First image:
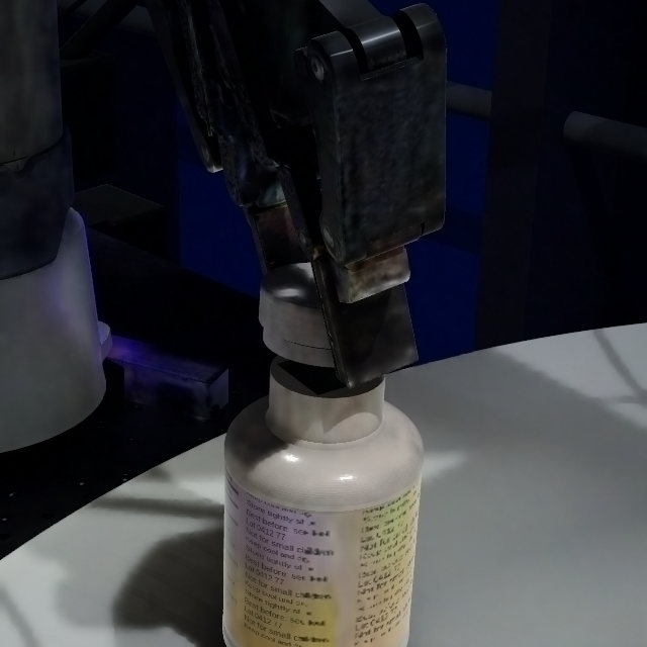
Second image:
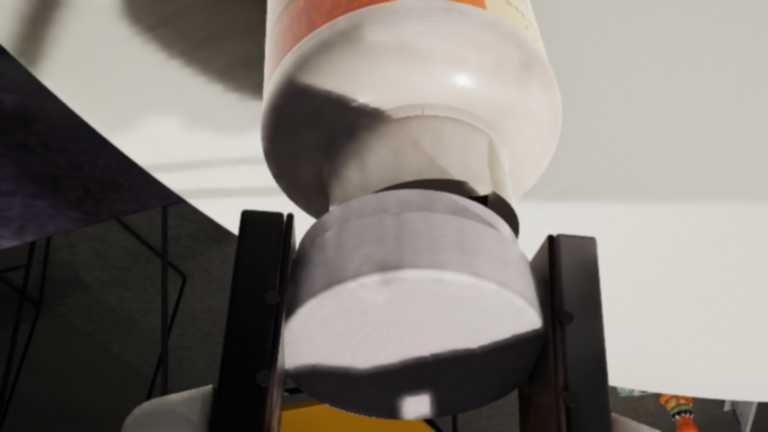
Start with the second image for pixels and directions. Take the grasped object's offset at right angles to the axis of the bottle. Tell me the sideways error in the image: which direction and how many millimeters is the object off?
Left, 3 mm

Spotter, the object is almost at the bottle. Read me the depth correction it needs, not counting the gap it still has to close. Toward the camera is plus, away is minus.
-2 mm

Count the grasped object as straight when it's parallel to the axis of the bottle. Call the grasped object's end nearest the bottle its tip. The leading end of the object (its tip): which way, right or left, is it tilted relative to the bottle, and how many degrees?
Right, 2.8°

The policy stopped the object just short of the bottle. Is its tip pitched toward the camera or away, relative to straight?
Its tip is pitched away from the camera.

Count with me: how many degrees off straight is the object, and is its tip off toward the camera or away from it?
4.5 degrees, away from the camera.

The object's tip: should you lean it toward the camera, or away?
toward
